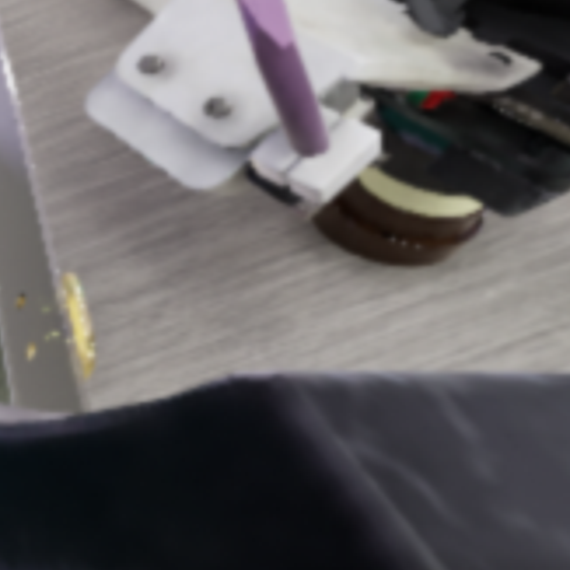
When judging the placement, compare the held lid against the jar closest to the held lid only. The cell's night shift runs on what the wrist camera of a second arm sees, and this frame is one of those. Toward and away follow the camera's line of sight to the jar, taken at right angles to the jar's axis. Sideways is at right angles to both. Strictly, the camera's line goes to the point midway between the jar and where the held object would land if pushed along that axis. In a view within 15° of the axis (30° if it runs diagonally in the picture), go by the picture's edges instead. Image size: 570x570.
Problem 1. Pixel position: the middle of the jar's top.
[420, 178]

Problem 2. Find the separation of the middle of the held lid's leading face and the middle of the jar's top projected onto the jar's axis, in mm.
22.1

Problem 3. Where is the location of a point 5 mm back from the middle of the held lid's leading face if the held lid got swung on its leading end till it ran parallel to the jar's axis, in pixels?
[438, 142]

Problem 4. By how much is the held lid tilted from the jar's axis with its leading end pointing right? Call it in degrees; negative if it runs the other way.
-3

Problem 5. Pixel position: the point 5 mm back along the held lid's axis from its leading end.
[439, 141]

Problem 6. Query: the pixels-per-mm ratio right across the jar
3.6

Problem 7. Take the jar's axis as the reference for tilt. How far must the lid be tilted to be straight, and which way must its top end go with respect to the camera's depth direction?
4 degrees, top end toward the camera

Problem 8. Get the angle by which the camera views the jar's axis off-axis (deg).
48

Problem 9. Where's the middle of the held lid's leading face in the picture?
[430, 151]

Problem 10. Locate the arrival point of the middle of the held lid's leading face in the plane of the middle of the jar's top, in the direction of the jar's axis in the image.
[397, 188]

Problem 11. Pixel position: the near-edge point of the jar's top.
[393, 208]

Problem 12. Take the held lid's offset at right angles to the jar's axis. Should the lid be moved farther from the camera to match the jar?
Yes
